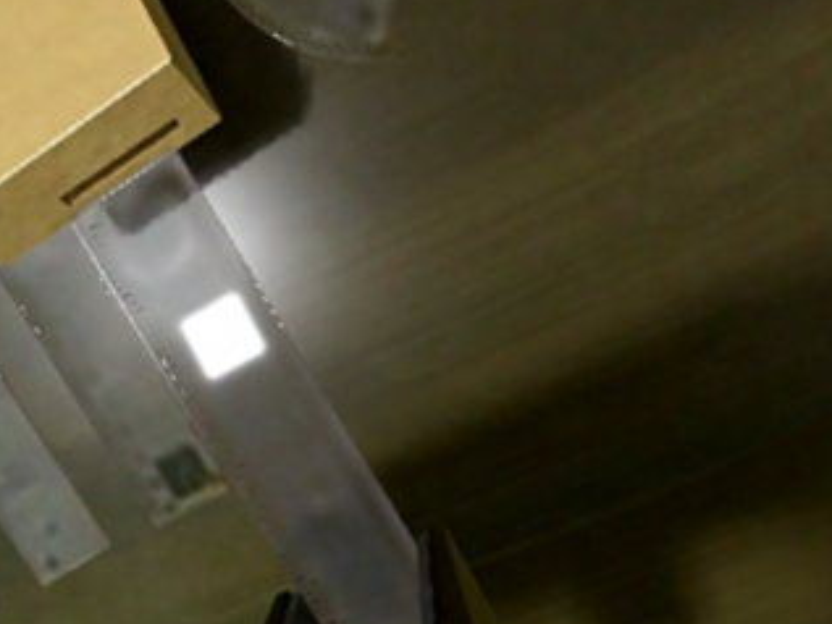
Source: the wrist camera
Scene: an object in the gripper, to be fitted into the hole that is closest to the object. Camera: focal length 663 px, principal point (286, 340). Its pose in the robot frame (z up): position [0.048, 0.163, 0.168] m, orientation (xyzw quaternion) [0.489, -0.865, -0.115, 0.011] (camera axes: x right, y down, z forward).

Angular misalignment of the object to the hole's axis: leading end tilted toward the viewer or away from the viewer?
Toward
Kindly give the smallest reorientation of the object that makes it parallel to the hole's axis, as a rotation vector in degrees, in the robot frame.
[0, 20, 0]
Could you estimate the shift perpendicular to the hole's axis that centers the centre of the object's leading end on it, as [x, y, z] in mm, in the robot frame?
[0.0, -1.7, 0.0]
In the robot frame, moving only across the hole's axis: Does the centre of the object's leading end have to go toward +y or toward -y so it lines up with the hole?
-y
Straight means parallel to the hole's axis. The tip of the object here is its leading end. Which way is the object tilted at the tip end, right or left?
Left
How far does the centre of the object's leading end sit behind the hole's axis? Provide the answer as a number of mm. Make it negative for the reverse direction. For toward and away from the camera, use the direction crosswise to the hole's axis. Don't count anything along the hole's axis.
+0.5
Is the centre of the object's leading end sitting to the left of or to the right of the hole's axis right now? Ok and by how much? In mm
1.6 mm left
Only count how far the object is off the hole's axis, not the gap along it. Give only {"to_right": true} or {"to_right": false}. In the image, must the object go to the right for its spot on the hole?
{"to_right": true}
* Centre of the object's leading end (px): (120, 180)
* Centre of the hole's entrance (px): (121, 164)
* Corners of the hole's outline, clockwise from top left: (57, 199), (174, 117), (185, 128), (71, 207)
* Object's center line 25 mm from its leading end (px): (182, 282)
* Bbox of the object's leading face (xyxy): [69, 145, 172, 214]
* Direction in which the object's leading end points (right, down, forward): [-0.52, -0.86, -0.04]
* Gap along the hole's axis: 3.4 mm
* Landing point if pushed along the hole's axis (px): (114, 168)
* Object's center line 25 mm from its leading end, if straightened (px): (166, 278)
